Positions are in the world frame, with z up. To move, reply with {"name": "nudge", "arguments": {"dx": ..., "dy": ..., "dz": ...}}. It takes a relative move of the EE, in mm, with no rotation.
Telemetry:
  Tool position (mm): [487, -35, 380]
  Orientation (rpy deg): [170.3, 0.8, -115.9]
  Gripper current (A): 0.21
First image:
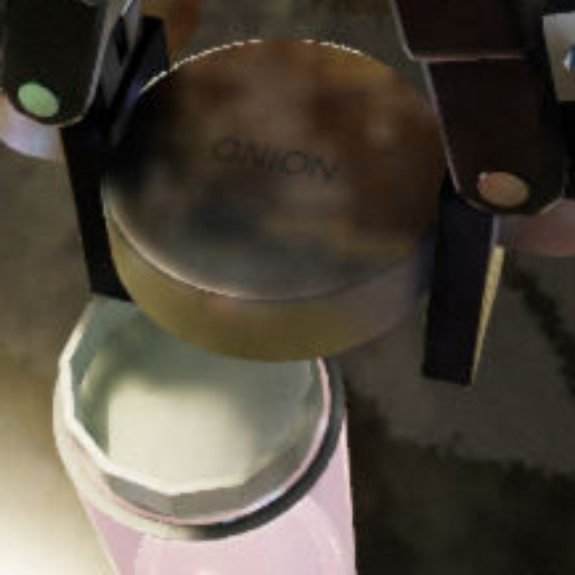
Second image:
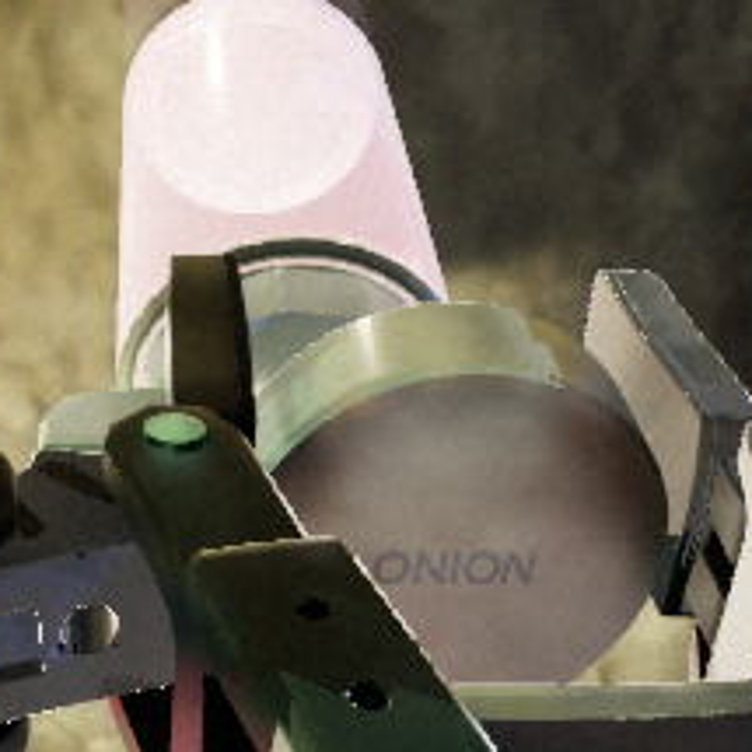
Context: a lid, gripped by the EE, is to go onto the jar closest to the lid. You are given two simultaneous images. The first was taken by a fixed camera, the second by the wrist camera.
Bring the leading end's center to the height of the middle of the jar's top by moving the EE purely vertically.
{"name": "nudge", "arguments": {"dx": 0, "dy": 0, "dz": -23}}
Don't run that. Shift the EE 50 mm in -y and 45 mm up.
{"name": "nudge", "arguments": {"dx": 0, "dy": -50, "dz": 45}}
